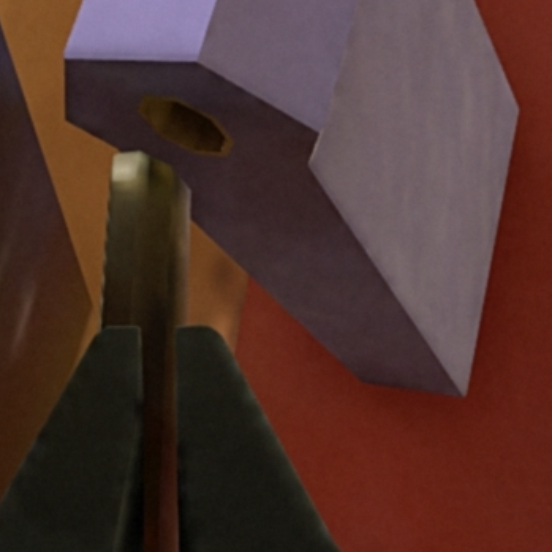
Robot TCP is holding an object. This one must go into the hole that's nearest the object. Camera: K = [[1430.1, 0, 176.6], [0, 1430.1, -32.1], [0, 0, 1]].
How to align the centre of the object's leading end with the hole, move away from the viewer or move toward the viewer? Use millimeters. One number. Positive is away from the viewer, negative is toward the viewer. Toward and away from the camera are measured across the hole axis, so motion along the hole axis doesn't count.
0
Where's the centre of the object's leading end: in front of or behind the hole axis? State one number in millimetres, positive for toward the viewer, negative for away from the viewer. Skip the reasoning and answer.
0
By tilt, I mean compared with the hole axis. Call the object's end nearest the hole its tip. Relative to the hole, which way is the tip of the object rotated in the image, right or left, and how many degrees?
Left, 12 degrees
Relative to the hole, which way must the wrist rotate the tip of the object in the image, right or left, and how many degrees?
Right, 12 degrees
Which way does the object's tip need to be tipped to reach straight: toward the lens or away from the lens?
Toward the lens, by 18°.
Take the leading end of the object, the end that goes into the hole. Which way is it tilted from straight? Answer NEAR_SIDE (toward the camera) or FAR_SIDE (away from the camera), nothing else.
FAR_SIDE
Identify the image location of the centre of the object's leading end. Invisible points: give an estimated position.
(150, 176)
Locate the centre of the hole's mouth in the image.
(185, 126)
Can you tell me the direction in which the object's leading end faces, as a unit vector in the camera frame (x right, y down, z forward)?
[0.03, -0.69, 0.73]
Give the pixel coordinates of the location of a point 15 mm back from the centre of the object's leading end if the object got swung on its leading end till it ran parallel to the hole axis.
(101, 330)
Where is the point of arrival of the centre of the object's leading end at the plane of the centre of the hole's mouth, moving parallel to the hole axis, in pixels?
(168, 120)
